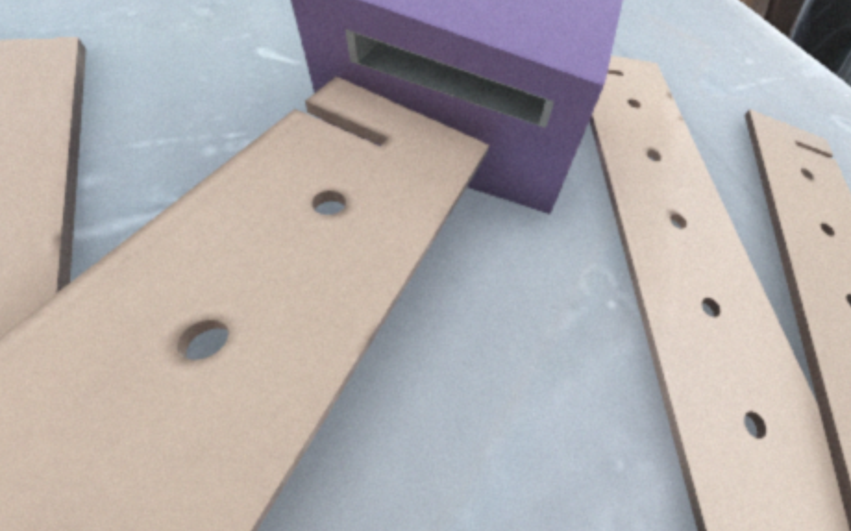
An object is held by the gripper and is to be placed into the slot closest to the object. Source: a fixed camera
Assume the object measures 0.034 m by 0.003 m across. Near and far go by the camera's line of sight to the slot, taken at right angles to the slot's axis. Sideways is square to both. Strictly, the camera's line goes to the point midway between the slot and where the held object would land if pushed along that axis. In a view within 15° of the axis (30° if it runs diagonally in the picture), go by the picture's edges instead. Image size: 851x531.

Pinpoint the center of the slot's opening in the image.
(450, 81)
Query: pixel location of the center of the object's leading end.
(413, 116)
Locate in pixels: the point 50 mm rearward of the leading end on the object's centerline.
(217, 334)
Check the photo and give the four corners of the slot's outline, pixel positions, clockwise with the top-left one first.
(353, 33), (546, 99), (538, 124), (358, 63)
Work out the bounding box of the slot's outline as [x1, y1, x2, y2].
[353, 33, 546, 124]
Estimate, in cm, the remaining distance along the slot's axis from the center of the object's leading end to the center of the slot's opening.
0.1 cm
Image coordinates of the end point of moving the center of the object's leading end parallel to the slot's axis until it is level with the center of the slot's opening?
(416, 112)
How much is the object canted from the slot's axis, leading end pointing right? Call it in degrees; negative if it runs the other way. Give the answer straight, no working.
4
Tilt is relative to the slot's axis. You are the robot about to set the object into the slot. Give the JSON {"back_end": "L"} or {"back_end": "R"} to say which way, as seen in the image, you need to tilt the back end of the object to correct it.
{"back_end": "R"}
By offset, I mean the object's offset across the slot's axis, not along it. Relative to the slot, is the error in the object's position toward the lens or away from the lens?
Away from the lens
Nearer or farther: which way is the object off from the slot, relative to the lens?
Farther
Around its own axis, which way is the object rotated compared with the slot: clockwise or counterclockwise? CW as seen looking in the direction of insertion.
clockwise
